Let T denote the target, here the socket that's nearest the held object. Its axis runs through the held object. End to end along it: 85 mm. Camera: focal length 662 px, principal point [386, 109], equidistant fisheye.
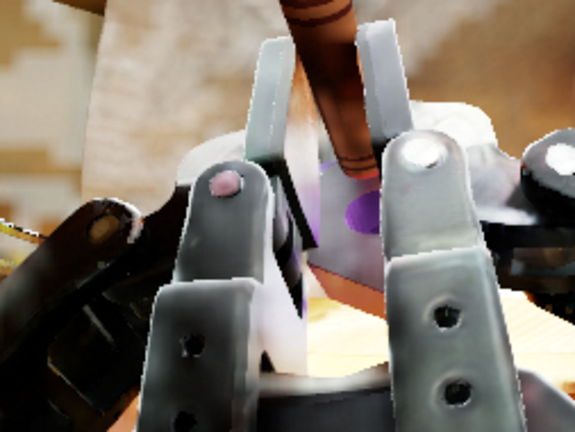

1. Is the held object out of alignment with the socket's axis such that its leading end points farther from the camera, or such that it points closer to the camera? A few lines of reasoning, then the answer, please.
If it were straight, the held object would be seen about 32° from end-on
It's seen about 28° from end-on
Its tail end leans 32 - 28 = 4° closer to the camera, so its leading end points farther from the camera
Final answer: farther

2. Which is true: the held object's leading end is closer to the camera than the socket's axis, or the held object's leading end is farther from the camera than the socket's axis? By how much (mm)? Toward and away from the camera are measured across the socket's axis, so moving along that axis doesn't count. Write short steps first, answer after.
Leading end at [365, 167], socket at [379, 211]
Gap along the axis ≈ 1.8 mm
Pushed straight in, it lands at [366, 170]
Its miss has a component of 42.5 px farther from the camera
Scale that way ≈ 3.44 px/mm
Offset = 42.5 / 3.44 = 12.4 mm
Final answer: farther, 12.4 mm

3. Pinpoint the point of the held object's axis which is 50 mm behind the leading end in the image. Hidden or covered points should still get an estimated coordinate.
[330, 49]

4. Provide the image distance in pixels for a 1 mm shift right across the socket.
4.0

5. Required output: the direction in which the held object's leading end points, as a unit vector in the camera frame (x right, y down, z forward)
[0.11, 0.53, 0.84]

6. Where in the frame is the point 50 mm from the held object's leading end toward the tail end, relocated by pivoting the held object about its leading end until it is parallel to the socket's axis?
[325, 38]

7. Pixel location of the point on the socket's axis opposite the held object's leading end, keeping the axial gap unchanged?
[378, 208]
